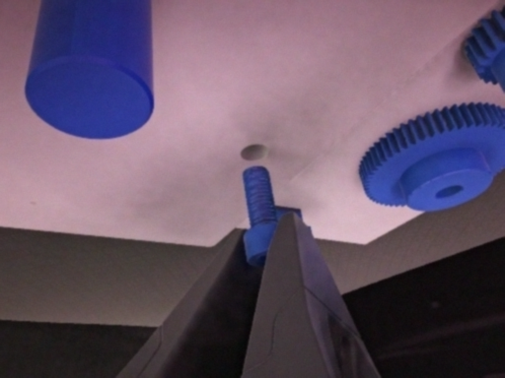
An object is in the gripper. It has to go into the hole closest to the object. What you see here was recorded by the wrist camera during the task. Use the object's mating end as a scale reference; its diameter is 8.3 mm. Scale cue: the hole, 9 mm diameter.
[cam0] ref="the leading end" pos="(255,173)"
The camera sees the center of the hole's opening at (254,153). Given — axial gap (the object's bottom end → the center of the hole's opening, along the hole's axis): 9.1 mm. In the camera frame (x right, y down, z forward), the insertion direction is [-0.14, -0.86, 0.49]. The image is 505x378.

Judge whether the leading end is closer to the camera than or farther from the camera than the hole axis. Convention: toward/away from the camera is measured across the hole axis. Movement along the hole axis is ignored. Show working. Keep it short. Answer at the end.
Leading end at (255,173), hole at (254,153)
Gap along the axis ≈ 9.1 mm
Pushed straight in, it lands at (251,149)
Its miss has a component of 4.2 px closer to the camera
Scale that way ≈ 1.77 px/mm
Offset = 4.2 / 1.77 = 2.4 mm
Answer: closer
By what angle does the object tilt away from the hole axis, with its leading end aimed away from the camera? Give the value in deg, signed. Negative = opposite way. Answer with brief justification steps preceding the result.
If it were straight, the object would be seen about 58° from end-on
It's seen about 58° from end-on
Its tail end leans 58 - 58 = 0°
Answer: 0
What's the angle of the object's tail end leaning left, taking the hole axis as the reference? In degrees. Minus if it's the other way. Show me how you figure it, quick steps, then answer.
Leading end at (255,173)
20 mm back along its center line: (266,231)
If it were straight, that would be at (265,231)
The difference has a component of 0.7 px right
At about 3.51 px/mm, that's 0.7 / 3.51 = 0.2 mm
Its tail end leans asin(0.2 / 20) = 1° that way, so its leading end points left
Answer: -1
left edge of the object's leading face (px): (242,175)
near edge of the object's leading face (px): (254,165)
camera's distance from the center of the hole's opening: 13.5 cm
